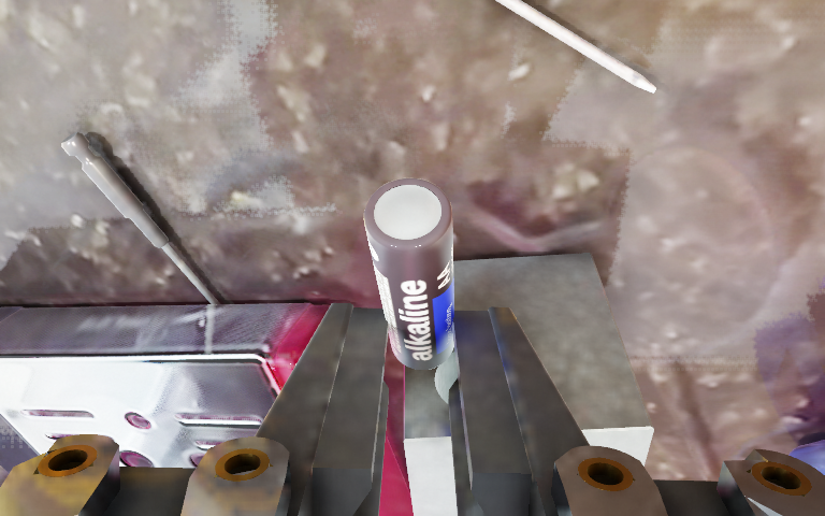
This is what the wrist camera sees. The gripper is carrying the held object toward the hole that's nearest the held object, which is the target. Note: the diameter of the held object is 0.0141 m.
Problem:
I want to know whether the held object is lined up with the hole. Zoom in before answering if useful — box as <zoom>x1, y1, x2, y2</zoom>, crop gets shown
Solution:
<zoom>210, 60, 630, 480</zoom>
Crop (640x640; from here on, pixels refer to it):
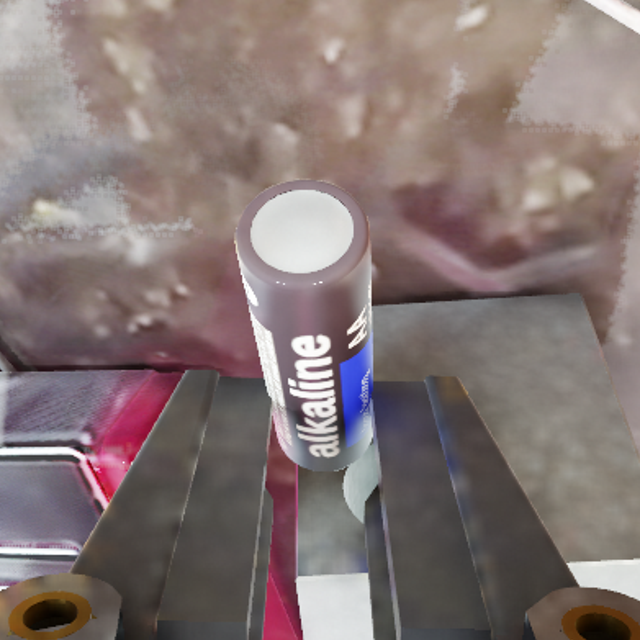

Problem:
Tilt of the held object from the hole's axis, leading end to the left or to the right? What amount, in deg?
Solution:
0 degrees

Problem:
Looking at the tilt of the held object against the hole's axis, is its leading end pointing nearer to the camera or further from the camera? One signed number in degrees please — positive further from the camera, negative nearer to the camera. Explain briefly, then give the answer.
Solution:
If it were straight, the held object would be seen about 43° from end-on
It's seen about 25° from end-on
Its back end leans 43 - 25 = 18° nearer to the camera, so its leading end points further from the camera
So: +18

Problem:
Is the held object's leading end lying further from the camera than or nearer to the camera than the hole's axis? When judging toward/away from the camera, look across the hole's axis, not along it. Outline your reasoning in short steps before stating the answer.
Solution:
Leading end at (325, 432), hole at (408, 484)
Gap along the axis ≈ 9.1 mm
Pushed straight in, it lands at (329, 473)
Its miss has a component of 14.7 px further from the camera
Scale that way ≈ 5.14 px/mm
Offset = 14.7 / 5.14 = 2.9 mm
So: Further

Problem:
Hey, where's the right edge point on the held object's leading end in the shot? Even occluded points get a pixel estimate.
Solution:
(372, 430)

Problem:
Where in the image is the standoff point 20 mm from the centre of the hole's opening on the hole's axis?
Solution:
(407, 389)

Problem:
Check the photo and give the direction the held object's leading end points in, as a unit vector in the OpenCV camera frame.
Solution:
[0.06, 0.53, 0.84]

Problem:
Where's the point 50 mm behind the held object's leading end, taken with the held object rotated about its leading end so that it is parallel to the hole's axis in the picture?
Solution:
(298, 131)

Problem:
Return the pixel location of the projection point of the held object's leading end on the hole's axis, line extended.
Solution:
(408, 443)

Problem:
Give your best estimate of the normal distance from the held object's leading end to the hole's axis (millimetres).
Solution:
12.2 mm
